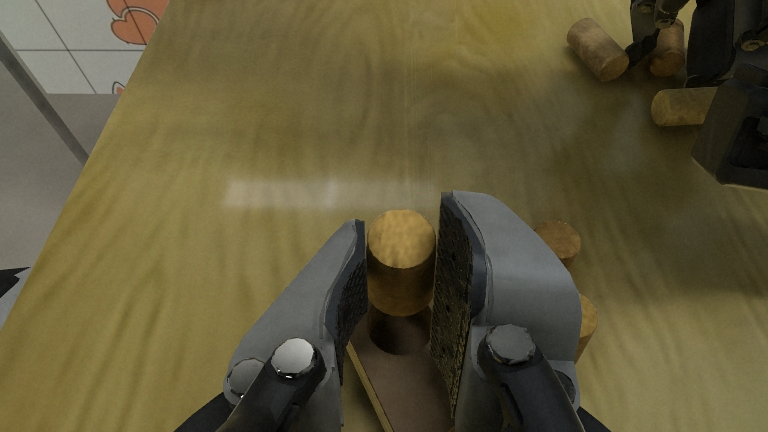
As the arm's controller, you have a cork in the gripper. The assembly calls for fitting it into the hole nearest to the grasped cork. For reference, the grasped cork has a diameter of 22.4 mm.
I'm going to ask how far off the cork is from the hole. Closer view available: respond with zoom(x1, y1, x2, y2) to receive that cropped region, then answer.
zoom(320, 190, 520, 390)
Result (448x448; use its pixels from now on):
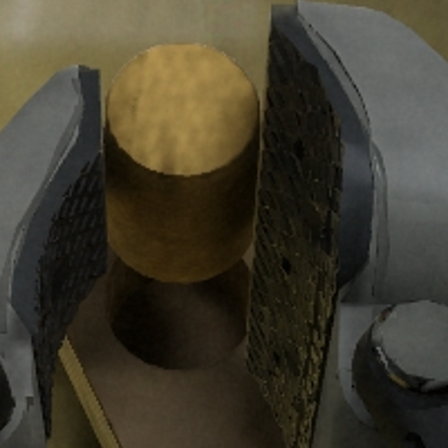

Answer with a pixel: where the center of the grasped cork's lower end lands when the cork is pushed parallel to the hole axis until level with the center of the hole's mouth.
[179, 273]

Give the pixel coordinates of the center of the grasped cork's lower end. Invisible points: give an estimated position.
[179, 206]

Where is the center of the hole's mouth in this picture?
[179, 295]

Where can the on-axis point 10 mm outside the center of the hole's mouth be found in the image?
[180, 267]

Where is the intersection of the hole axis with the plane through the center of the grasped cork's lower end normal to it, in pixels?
[180, 230]

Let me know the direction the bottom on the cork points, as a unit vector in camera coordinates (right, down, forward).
[0.02, 0.50, 0.86]

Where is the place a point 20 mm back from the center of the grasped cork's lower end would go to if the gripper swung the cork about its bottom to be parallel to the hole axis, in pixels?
[180, 129]

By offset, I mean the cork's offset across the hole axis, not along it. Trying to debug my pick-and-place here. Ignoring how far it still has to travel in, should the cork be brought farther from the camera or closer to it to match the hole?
Closer

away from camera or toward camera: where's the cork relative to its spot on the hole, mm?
away from camera, 3.7 mm

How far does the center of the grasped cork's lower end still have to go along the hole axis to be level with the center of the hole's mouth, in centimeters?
2.16 cm

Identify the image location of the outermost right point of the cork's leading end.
[260, 208]

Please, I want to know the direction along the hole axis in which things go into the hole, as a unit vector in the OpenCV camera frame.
[0.02, 0.59, 0.80]

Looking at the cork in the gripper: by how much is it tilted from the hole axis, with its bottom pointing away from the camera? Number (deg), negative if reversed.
6

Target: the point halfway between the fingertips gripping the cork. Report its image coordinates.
[181, 82]
